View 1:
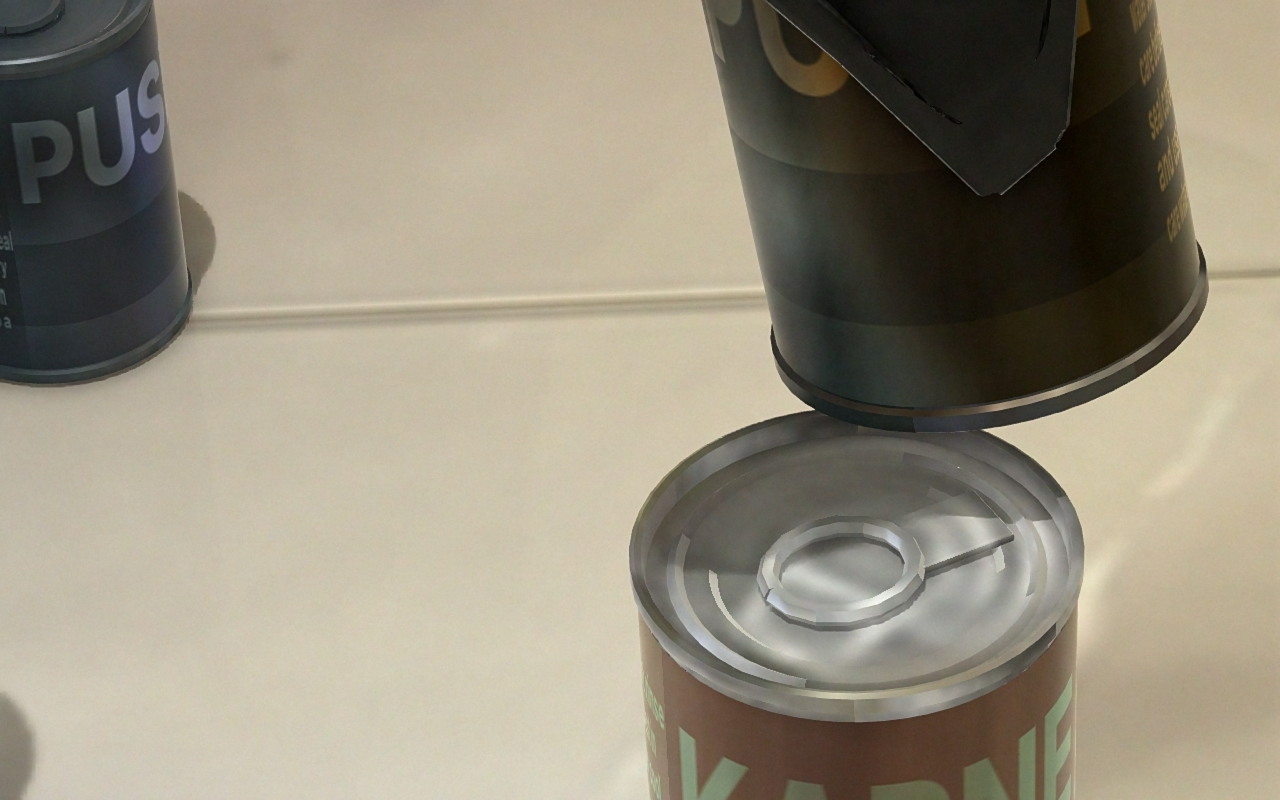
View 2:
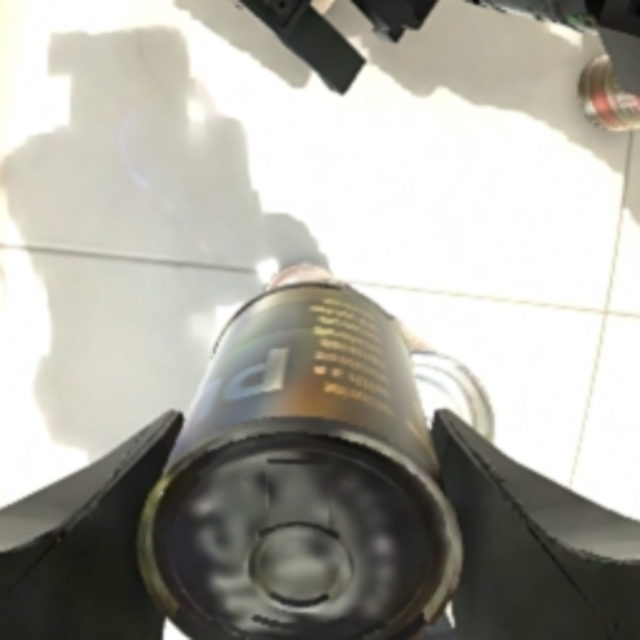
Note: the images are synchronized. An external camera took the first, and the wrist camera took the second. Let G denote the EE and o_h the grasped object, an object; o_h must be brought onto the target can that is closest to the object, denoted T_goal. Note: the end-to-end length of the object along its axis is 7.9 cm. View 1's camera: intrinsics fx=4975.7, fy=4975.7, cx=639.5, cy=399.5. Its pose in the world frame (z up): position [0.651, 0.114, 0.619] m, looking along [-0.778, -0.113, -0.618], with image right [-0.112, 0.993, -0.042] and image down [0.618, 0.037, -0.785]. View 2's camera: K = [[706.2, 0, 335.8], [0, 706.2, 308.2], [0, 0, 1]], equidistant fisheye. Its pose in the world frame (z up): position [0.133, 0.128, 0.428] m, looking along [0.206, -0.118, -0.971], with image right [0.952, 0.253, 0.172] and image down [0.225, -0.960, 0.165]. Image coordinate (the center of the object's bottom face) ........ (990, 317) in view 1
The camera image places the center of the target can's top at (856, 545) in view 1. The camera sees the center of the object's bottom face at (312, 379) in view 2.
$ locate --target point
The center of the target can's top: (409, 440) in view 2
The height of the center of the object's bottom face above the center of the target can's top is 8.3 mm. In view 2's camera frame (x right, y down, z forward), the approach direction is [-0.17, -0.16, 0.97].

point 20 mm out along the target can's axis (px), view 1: (853, 412)
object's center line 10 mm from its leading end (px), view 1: (976, 246)
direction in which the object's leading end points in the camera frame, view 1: [0.21, 0.85, 0.49]
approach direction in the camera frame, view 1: [0.04, 0.79, 0.62]
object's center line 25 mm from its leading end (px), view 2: (309, 422)
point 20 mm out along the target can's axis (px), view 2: (430, 465)
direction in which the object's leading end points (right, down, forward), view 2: [-0.01, -0.31, 0.95]
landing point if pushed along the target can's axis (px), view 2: (308, 371)
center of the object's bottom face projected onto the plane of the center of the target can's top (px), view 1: (990, 371)

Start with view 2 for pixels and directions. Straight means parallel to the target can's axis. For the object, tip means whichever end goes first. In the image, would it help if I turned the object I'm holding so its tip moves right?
No

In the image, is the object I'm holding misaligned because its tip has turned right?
Yes

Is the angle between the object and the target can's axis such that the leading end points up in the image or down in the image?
up

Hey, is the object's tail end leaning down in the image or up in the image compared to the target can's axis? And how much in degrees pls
down, 8.2°

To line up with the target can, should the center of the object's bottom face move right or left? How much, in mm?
right, 29.4 mm

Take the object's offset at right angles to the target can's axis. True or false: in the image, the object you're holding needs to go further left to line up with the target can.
False

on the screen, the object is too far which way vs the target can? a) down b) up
b

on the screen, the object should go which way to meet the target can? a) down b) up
a

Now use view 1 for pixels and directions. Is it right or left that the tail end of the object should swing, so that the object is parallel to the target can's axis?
right
